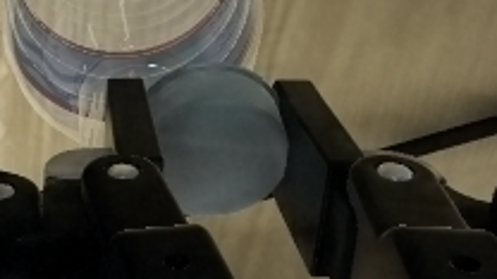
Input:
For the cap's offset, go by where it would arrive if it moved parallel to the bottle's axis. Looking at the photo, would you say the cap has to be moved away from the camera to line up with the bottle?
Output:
Yes

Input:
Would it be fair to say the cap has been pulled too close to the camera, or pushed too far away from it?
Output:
pulled

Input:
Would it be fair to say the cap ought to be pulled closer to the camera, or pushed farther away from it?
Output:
pushed

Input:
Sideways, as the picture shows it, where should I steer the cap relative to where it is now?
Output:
Further left

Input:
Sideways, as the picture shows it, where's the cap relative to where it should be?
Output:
Too far right

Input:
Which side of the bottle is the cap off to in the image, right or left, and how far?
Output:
Right, 12.8 mm
